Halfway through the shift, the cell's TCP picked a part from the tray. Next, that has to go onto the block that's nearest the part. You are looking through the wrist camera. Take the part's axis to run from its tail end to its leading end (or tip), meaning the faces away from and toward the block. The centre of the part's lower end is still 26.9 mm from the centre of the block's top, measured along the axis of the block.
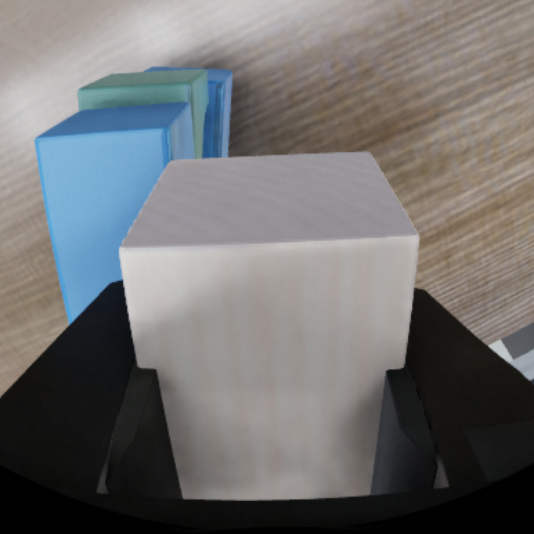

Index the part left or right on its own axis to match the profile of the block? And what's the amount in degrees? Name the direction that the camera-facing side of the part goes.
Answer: Left, 1°
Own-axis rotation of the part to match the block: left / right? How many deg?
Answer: Left, 1°
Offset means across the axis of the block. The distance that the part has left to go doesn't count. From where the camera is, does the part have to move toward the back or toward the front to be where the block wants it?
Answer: back
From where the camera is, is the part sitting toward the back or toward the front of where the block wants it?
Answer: front
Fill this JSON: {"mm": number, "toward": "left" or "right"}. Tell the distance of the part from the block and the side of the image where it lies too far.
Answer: {"mm": 31.0, "toward": "right"}
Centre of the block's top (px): [116, 271]
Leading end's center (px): [272, 328]
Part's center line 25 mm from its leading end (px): [274, 436]
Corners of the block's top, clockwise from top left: [30, 135], [169, 127], [198, 384], [81, 382]
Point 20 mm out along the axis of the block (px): [91, 320]
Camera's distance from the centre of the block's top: 12.2 cm
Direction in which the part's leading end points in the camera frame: [-0.02, -0.34, 0.94]
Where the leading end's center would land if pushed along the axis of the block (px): [271, 257]
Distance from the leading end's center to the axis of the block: 33.8 mm
